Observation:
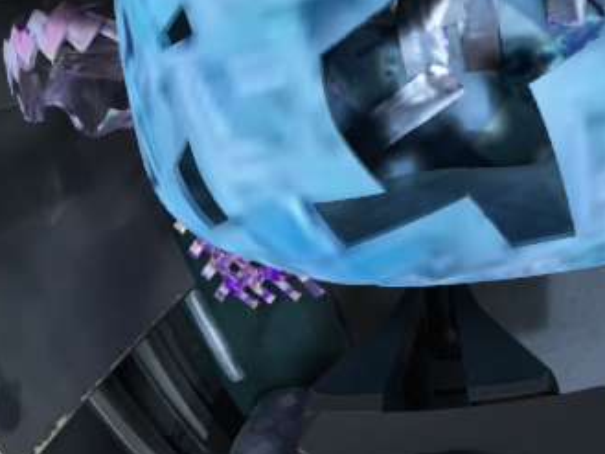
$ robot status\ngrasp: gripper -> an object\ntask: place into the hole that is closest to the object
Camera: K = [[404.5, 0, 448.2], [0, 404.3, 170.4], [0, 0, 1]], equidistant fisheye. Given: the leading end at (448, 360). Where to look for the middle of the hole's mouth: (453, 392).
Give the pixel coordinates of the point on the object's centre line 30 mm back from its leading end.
(440, 291)
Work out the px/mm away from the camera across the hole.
1.8
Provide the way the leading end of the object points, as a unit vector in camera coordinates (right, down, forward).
[0.11, 0.99, -0.07]
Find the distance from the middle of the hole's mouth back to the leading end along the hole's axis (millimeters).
8.7 mm
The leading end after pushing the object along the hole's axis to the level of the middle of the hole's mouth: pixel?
(451, 374)
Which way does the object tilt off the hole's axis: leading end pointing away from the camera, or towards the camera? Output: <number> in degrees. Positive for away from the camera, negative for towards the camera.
-20
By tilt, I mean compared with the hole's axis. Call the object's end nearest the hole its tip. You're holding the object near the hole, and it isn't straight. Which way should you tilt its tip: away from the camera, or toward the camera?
away
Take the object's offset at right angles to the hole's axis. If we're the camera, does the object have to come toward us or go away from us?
toward us
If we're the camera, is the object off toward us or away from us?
away from us
